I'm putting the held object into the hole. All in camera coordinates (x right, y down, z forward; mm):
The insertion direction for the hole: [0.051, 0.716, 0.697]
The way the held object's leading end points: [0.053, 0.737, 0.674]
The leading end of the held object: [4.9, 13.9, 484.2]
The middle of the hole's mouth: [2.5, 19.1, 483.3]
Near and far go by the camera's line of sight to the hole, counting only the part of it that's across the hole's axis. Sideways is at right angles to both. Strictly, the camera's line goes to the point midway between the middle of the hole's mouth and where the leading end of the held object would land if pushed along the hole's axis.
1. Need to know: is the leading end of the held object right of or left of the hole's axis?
right
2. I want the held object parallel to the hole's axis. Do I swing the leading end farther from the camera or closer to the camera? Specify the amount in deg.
farther, 2 deg
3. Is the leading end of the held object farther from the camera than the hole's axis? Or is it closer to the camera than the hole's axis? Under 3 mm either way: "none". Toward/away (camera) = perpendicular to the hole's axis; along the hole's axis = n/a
farther
